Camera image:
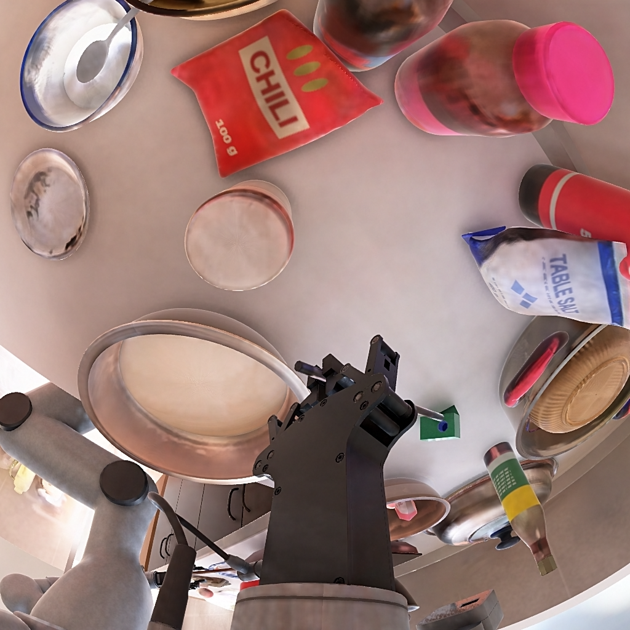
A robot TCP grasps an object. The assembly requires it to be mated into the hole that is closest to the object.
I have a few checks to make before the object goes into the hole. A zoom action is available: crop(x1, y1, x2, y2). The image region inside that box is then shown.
crop(410, 390, 510, 490)
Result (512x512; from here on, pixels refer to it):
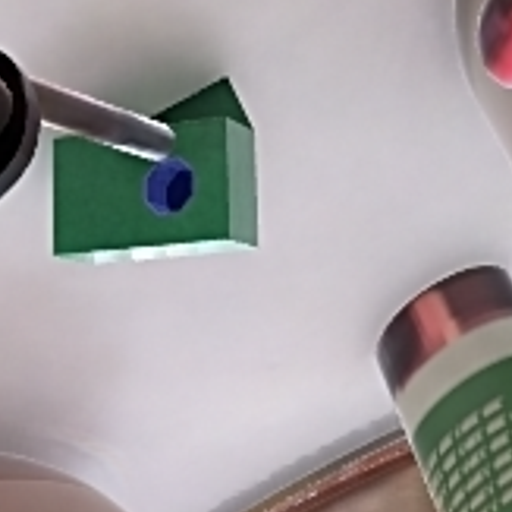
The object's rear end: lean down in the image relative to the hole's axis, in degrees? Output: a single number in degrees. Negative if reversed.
2
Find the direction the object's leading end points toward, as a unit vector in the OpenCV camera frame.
[0.64, 0.37, 0.67]
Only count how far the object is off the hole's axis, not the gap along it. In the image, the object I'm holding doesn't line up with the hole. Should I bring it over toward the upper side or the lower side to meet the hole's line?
lower
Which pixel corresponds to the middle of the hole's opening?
(169,186)
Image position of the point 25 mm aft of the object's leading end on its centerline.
(125,130)
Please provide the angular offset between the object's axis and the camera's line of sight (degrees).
20
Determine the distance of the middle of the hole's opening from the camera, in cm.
41.3 cm
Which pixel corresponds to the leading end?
(160,142)
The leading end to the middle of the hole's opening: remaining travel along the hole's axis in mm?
15.3 mm
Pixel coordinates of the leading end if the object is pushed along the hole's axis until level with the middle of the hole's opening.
(180,151)
